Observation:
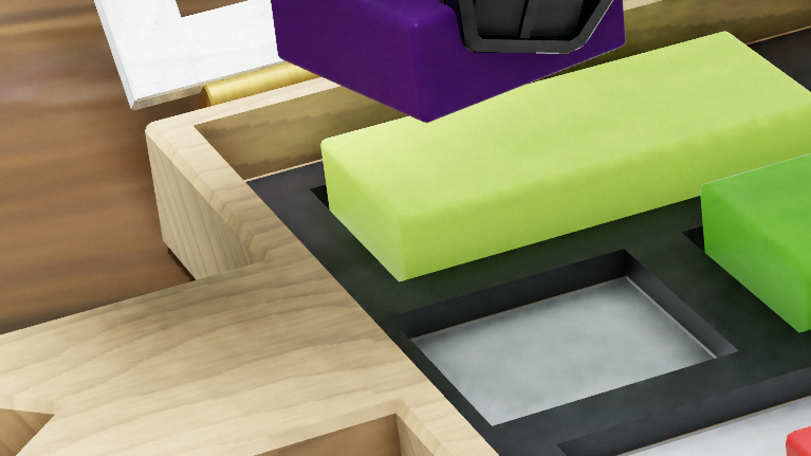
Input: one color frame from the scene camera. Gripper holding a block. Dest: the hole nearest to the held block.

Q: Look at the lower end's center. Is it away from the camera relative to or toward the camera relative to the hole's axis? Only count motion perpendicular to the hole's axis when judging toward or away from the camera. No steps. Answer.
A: Away
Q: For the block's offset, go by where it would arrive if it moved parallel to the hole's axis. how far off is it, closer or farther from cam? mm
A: farther, 1.7 mm
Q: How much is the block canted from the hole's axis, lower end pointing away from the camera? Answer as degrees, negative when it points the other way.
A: -1
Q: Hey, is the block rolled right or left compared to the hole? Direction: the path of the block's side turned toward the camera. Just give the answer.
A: Right
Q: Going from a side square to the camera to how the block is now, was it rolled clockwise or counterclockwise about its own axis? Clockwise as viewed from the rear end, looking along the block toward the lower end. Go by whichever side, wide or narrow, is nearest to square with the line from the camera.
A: Counterclockwise
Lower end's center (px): [451, 53]
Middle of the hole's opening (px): [560, 333]
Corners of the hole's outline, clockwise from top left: [387, 316], [624, 248], [740, 351], [491, 427]
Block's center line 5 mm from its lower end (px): [446, 9]
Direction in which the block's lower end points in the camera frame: [0.09, 0.88, 0.46]
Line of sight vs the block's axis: 68 deg
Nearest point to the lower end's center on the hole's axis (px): [531, 50]
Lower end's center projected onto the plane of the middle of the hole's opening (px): [483, 335]
